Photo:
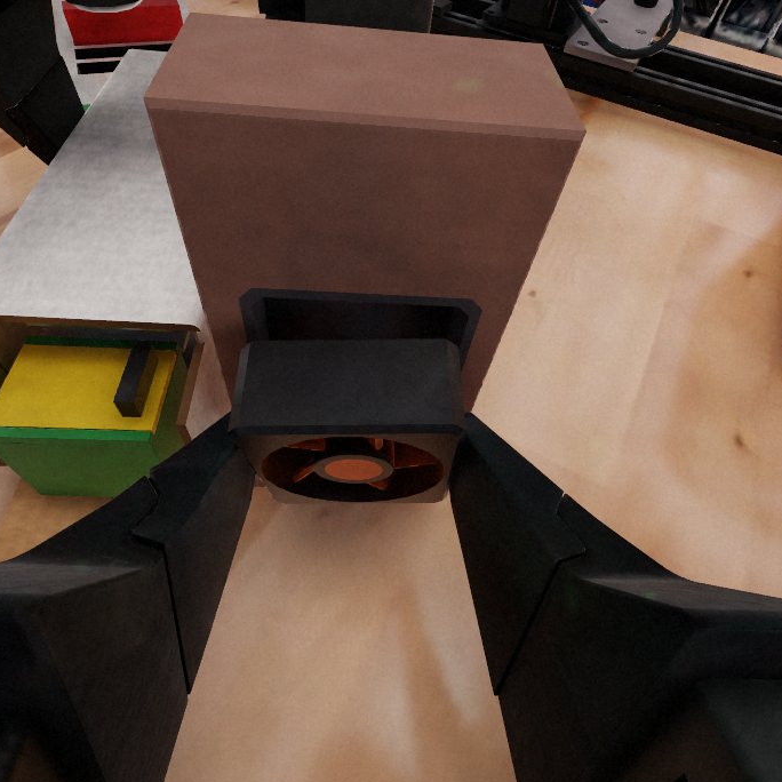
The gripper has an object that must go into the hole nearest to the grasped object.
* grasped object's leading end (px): (356, 390)
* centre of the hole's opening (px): (357, 371)
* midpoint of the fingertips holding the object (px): (355, 427)
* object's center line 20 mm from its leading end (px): (353, 474)
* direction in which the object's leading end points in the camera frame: [0.00, -0.88, 0.48]
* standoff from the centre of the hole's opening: 5.1 mm
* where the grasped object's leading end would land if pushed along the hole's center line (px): (356, 373)
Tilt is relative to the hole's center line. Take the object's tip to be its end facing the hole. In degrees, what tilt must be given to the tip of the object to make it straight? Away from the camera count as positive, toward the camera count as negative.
+7°
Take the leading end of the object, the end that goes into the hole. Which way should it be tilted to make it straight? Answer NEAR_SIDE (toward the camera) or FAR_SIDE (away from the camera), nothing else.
FAR_SIDE
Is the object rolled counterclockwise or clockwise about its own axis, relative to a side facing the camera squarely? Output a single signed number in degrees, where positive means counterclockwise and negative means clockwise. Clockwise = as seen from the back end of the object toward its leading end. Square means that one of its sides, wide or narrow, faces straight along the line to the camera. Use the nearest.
5
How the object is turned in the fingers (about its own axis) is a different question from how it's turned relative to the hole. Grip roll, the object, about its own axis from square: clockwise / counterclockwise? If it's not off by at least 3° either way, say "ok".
counterclockwise
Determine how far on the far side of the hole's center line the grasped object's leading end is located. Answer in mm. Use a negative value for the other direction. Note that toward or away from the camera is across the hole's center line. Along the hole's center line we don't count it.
0.6
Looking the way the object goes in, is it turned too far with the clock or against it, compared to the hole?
Against it
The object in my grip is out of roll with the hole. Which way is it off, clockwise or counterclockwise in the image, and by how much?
Counterclockwise, by 6°.
